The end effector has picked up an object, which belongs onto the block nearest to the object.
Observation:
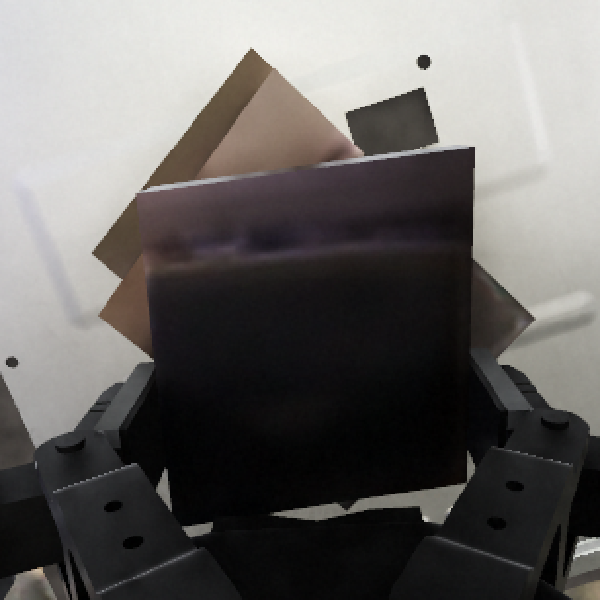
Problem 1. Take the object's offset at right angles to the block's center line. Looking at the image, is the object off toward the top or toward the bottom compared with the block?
It's off toward the bottom of the image.

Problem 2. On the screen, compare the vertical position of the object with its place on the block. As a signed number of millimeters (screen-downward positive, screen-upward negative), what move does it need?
-4.8 mm

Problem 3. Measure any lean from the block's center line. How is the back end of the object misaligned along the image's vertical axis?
Tilted down

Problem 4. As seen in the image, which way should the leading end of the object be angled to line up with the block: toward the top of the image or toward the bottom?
bottom

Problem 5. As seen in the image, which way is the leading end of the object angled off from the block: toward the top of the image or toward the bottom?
top
